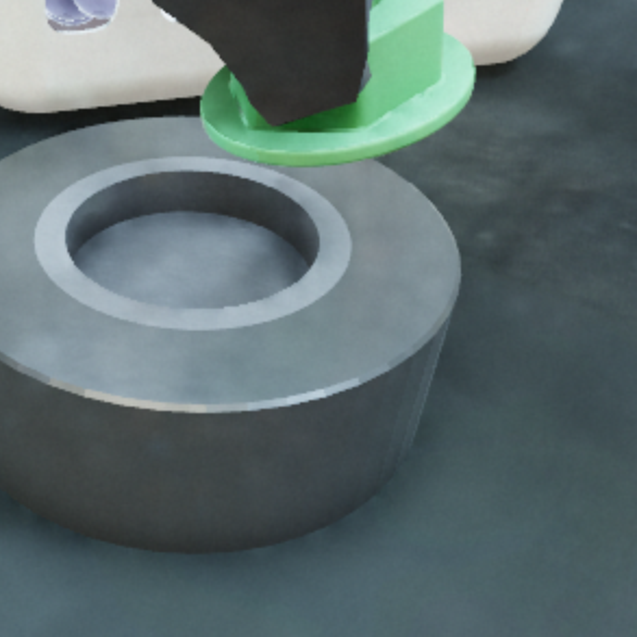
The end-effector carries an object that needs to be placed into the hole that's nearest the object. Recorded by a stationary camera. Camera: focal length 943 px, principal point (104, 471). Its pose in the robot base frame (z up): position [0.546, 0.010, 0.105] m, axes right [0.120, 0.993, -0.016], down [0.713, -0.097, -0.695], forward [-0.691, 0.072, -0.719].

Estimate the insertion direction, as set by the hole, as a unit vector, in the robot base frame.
[0.00, 0.00, -1.00]

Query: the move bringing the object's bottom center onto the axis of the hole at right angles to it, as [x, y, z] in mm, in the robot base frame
[-5.5, -16.6, 0.0]

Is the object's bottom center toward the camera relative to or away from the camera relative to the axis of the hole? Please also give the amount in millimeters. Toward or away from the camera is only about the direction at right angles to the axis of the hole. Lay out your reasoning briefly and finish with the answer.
Bottom at (332, 97), hole at (191, 233)
Gap along the axis ≈ 22.1 mm
Pushed straight in, it lands at (309, 244)
Its miss has a component of 2.1 px toward the camera
Scale that way ≈ 3.67 px/mm
Offset = 2.1 / 3.67 = 0.6 mm
Final answer: toward, 0.6 mm

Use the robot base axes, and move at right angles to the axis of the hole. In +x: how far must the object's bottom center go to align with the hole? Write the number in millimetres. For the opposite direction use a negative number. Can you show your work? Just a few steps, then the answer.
Move right ≈ -17.5 mm, along [0.28, 0.96, 0.00]
Move away from the camera ≈ 0.6 mm, along [-0.96, 0.28, 0.00]
x: -17.5 × 0.28 + 0.6 × -0.96 = -5.5 mm
Final answer: -5.5

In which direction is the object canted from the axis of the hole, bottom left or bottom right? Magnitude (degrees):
right, 11°

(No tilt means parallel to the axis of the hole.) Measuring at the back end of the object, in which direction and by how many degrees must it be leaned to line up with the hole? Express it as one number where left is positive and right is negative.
-11°

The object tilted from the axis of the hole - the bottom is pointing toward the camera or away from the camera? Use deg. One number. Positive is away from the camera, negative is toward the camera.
3

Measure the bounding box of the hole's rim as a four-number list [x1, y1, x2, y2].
[65, 170, 319, 308]

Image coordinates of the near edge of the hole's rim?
(177, 308)

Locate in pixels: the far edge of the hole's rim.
(203, 171)

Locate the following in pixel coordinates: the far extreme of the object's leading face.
(332, 38)

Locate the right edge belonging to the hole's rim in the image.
(319, 243)

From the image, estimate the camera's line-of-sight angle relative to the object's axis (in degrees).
63°

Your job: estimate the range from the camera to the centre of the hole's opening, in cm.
14.7 cm
